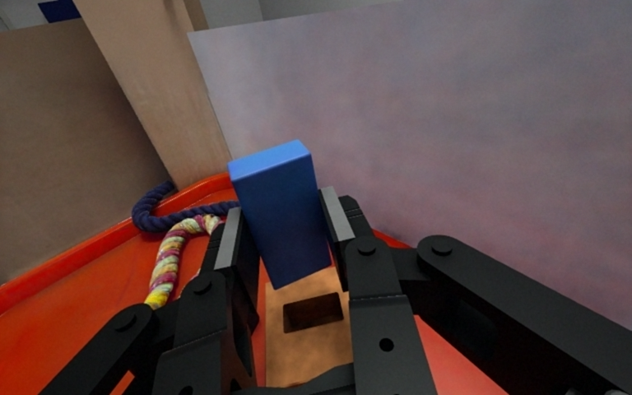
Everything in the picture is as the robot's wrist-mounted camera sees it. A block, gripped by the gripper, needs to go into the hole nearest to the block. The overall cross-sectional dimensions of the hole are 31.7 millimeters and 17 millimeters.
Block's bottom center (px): [299, 267]
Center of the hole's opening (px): [312, 311]
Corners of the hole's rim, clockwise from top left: [282, 304], [337, 291], [344, 319], [283, 334]
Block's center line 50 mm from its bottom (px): [272, 181]
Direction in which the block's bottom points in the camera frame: [0.17, 0.80, 0.57]

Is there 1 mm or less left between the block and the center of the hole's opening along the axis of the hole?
No
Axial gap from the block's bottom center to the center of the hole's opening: 29.2 mm
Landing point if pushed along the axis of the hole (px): [310, 302]

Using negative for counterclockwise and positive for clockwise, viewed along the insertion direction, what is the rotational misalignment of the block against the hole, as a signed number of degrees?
-14°

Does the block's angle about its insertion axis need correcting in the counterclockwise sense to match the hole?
No.

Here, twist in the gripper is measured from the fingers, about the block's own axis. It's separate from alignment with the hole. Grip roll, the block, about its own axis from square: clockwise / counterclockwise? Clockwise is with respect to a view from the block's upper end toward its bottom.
Counterclockwise

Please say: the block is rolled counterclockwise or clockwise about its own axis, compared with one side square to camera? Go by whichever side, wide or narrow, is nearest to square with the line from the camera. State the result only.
Counterclockwise

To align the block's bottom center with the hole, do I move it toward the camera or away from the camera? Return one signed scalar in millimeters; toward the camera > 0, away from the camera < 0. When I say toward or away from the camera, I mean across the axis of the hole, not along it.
5.6

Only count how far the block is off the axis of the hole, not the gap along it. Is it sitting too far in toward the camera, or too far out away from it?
Too far out away from it

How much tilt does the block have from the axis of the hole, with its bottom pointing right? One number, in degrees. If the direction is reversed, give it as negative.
0
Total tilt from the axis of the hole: 0°
